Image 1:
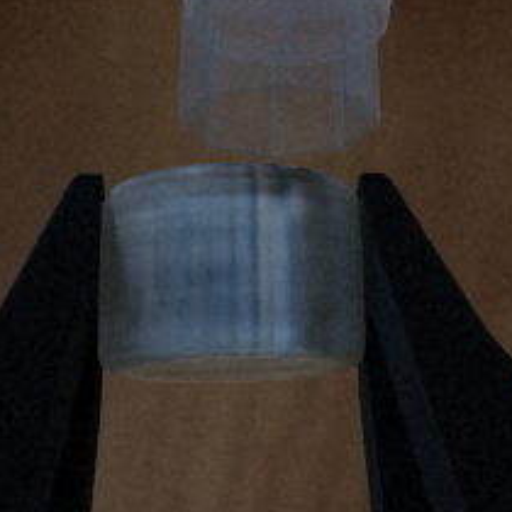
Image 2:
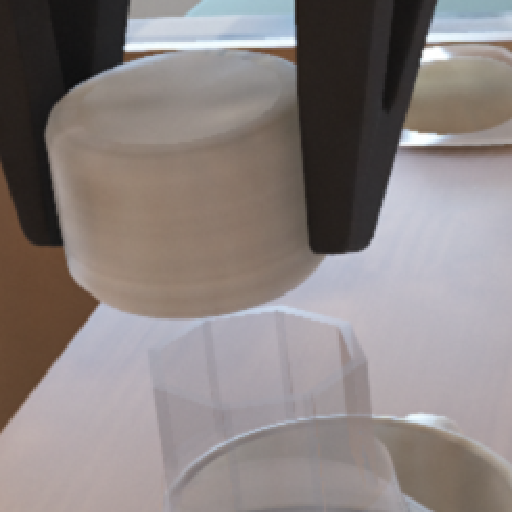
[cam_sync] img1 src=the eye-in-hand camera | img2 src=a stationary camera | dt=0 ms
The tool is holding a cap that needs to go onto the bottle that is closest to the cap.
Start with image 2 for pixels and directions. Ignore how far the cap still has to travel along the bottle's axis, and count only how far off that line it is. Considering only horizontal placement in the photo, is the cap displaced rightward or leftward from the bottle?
It's displaced leftward.

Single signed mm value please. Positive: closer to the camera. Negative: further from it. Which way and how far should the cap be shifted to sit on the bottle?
6.0

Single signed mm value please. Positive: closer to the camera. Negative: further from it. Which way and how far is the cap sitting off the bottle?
-6.0

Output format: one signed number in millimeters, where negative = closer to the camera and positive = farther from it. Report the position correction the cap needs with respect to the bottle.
-6.0

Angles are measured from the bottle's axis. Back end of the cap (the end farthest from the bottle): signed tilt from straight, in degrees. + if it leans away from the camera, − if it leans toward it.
-7°

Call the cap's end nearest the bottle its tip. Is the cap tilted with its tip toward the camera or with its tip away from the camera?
It's tilted 7° with its tip away from the camera.
